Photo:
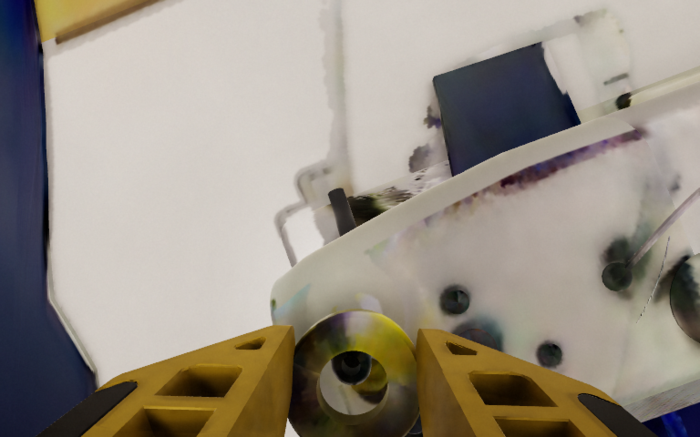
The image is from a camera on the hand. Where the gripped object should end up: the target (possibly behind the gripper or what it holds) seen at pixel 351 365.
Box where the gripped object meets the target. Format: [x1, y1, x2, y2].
[220, 207, 450, 437]
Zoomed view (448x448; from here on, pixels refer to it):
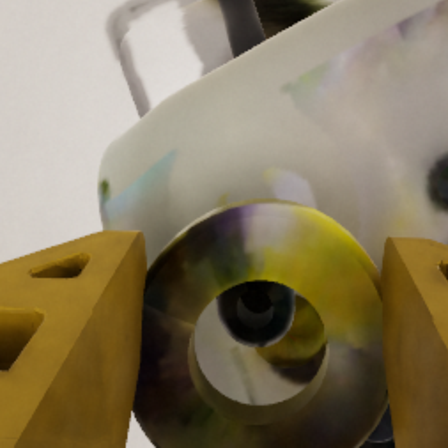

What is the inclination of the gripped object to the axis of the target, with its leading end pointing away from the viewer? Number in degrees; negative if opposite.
0.4

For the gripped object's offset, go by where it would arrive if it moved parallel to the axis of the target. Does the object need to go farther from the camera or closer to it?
Closer to the camera, by 2 mm.

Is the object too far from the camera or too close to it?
Too far from the camera, by 2 mm.

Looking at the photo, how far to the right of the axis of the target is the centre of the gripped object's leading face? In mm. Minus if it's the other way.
1

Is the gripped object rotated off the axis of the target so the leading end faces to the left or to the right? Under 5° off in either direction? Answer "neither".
neither

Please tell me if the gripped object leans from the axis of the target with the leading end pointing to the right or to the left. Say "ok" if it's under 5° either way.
ok

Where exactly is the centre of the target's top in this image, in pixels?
(256, 309)

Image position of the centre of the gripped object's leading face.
(257, 334)

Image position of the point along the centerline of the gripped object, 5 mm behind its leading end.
(256, 350)

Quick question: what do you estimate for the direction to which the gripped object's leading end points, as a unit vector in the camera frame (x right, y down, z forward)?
[0.03, 0.04, 1.00]

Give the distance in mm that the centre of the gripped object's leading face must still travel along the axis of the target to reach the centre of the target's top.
5 mm

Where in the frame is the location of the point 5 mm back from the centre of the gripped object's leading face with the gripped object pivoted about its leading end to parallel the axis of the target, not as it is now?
(255, 350)

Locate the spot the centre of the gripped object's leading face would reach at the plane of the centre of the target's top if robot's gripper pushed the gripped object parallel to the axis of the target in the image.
(258, 320)

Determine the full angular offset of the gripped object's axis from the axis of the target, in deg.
0.8°
